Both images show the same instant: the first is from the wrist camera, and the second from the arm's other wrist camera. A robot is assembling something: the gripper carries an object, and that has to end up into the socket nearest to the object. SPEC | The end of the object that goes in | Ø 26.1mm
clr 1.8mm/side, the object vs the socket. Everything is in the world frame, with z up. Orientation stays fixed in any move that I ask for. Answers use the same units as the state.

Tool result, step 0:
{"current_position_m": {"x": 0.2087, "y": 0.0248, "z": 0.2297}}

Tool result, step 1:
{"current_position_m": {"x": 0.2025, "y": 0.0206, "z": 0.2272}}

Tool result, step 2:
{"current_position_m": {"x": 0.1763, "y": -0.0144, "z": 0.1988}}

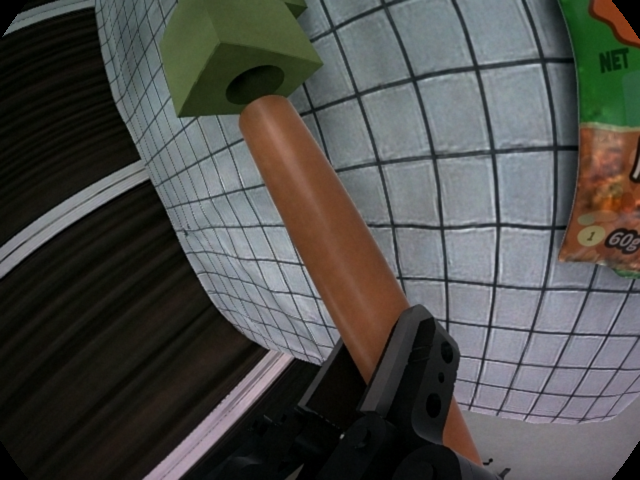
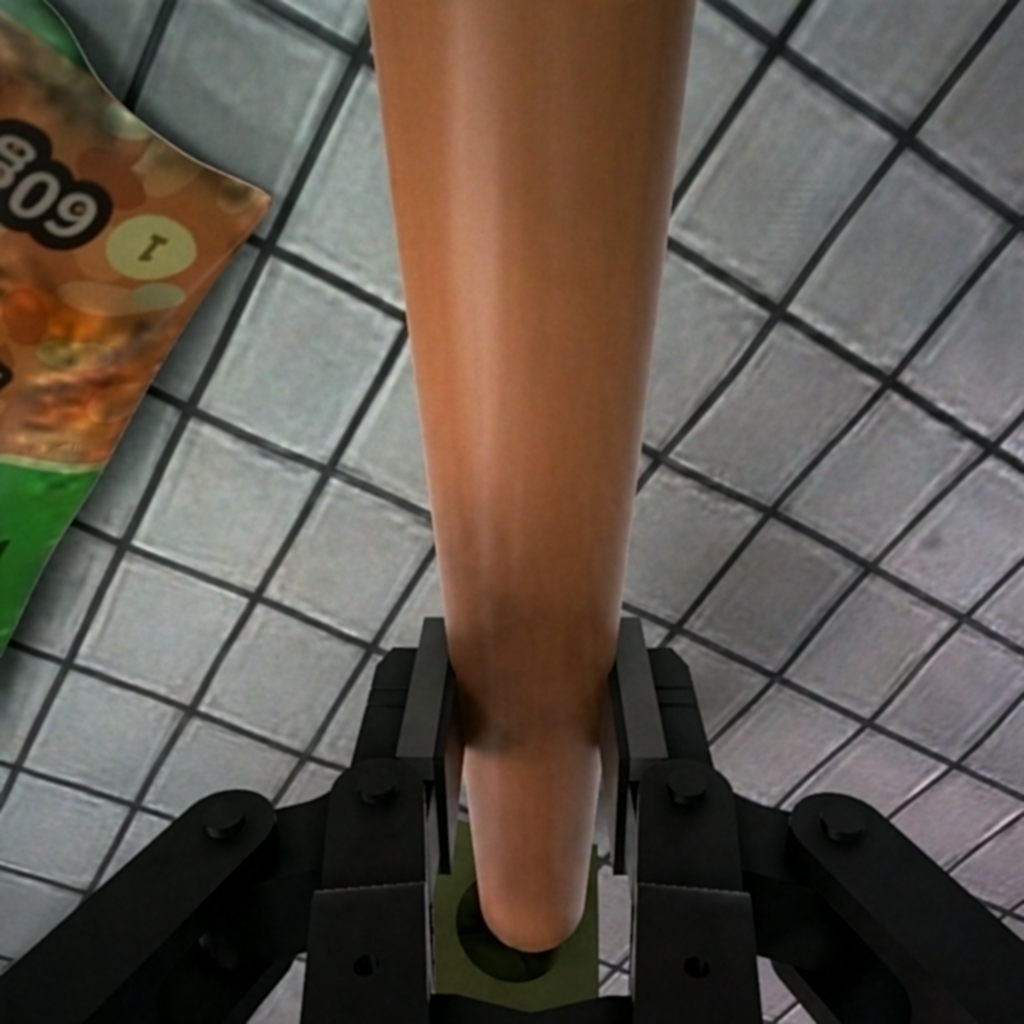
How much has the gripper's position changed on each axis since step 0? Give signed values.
{"x": -0.0324, "y": -0.0392, "z": -0.0309}
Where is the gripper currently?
{"x": 0.1763, "y": -0.0144, "z": 0.1988}
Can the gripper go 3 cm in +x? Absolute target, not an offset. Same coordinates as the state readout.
{"x": 0.2063, "y": -0.0144, "z": 0.1988}
